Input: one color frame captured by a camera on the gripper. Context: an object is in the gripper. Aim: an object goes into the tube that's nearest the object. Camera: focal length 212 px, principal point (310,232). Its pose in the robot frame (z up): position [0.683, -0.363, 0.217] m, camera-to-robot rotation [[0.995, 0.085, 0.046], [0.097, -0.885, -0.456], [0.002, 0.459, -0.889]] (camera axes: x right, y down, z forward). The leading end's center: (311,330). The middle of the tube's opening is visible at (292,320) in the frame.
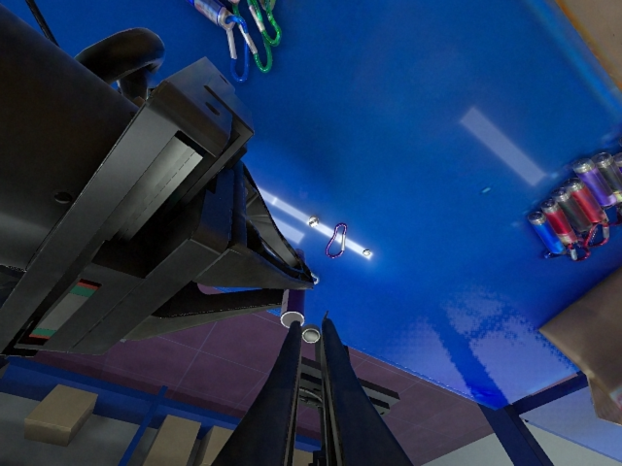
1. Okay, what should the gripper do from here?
Tilt the object's back end 9.3° away from the camera, pivoting on its leading end. Move the object 9 mm left and 3 mm away from the camera. Then guide it straight in.

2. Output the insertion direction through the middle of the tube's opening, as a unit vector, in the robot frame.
[0.00, 0.00, -1.00]

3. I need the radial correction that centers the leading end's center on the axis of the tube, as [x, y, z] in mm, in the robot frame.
[-9.2, -3.3, 0.0]

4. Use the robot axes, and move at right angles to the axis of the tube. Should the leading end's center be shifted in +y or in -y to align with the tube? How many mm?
3 mm -y
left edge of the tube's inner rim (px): (281,319)
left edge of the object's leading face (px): (301,330)
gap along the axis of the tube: 8 mm
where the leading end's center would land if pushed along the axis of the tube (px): (311,316)
